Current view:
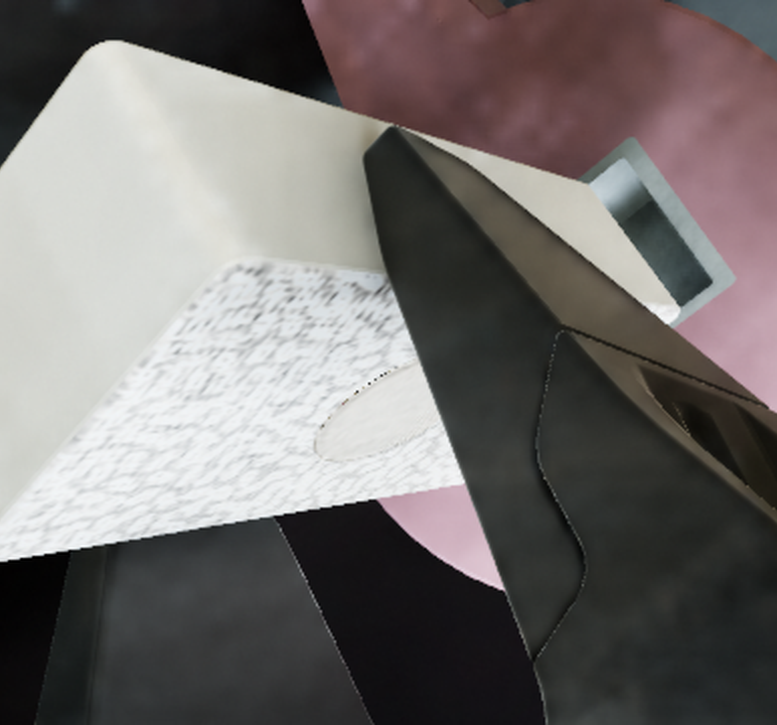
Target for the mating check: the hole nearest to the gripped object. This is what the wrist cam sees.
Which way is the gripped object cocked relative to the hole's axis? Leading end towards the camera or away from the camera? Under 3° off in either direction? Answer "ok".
towards

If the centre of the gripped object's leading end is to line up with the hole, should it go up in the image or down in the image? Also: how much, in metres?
0.005 m up

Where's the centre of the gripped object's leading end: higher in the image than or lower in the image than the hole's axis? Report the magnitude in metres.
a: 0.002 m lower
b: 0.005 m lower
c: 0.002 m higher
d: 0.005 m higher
b

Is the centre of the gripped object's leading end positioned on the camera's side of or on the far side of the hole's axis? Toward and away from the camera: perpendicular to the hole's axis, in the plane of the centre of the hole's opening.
camera's side

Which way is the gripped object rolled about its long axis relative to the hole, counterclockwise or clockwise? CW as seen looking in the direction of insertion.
counterclockwise

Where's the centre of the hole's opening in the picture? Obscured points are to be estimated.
[564, 299]

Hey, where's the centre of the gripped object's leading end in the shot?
[542, 336]

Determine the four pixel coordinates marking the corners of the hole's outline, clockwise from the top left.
[429, 314], [625, 154], [713, 283], [507, 438]

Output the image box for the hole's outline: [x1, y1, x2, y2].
[429, 154, 713, 438]

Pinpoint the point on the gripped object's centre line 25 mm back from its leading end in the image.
[421, 330]

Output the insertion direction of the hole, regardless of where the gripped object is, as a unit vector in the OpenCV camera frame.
[0.33, -0.01, 0.95]

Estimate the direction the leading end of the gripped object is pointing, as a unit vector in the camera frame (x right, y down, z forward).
[0.45, 0.00, 0.90]

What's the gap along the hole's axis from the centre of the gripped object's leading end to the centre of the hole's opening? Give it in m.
0.009 m

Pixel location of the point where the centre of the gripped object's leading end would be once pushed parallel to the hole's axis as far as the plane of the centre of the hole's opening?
[568, 337]

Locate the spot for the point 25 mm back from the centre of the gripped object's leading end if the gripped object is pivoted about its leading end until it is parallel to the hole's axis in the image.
[446, 332]

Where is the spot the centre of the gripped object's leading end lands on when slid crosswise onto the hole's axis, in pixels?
[537, 296]
